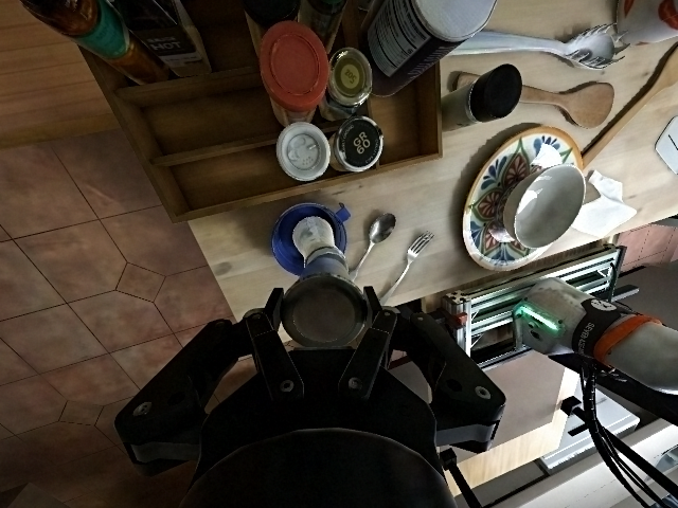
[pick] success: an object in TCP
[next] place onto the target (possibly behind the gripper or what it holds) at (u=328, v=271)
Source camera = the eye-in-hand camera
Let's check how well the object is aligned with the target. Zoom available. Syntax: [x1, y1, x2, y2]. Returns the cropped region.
[270, 210, 380, 320]
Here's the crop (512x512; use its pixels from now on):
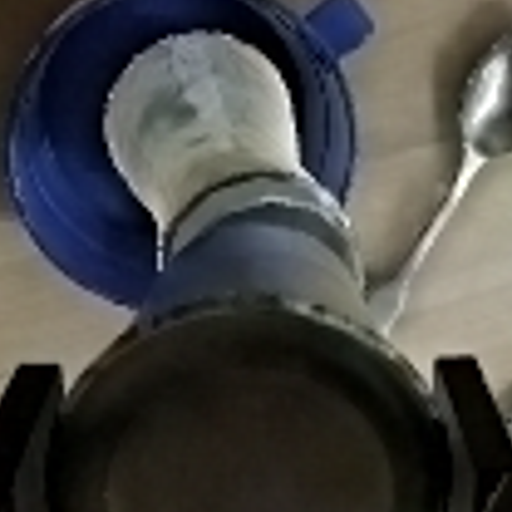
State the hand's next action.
Swing the object's tail end 8.5° right and 5.7° away from the camera, pivoting on its leading end. Shift the object 6.0 mm right and 3.8 mm towards the camera. Then push it straight on.
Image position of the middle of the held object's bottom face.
(255, 327)
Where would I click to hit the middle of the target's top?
(269, 288)
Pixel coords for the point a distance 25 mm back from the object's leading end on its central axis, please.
(253, 381)
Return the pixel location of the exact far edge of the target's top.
(299, 368)
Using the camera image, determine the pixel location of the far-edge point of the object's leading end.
(290, 420)
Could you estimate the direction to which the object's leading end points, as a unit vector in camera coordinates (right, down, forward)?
[-0.05, -0.30, 0.95]
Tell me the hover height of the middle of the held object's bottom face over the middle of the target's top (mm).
7.6
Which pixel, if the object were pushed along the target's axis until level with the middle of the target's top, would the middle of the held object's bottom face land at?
(249, 312)
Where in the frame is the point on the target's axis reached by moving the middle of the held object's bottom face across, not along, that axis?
(275, 302)
